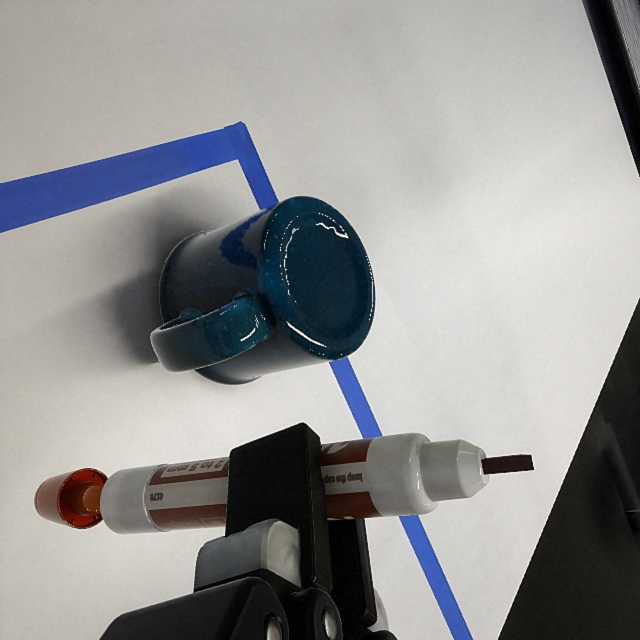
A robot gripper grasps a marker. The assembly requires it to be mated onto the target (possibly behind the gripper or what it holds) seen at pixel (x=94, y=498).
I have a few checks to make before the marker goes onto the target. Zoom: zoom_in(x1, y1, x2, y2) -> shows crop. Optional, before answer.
zoom_in(10, 380, 220, 590)
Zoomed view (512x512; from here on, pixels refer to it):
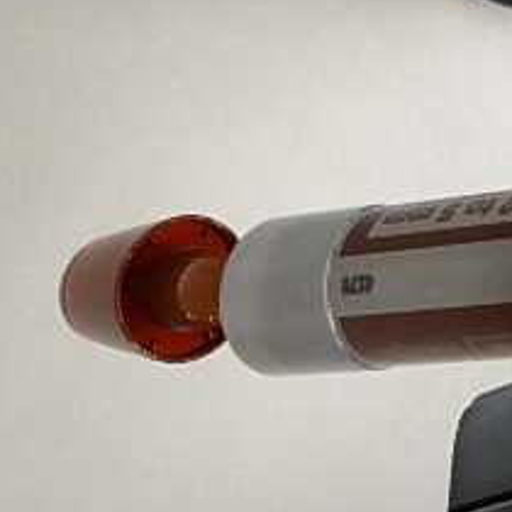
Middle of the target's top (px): (206, 288)
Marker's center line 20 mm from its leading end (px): (408, 283)
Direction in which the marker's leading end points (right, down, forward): [-0.86, 0.21, 0.46]
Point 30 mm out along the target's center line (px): (332, 287)
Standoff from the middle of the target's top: 23.7 mm
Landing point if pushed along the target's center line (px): (183, 295)
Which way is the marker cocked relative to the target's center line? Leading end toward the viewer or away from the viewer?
Toward
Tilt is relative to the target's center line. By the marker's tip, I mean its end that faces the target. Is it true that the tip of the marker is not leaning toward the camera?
No
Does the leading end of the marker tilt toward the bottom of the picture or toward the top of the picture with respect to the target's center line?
Down
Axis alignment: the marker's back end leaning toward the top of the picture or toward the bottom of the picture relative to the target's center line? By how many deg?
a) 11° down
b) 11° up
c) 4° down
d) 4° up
d
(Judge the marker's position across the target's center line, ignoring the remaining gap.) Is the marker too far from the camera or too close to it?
Too close to the camera, by 3.0 mm.
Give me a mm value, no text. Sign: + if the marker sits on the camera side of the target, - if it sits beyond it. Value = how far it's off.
3.0
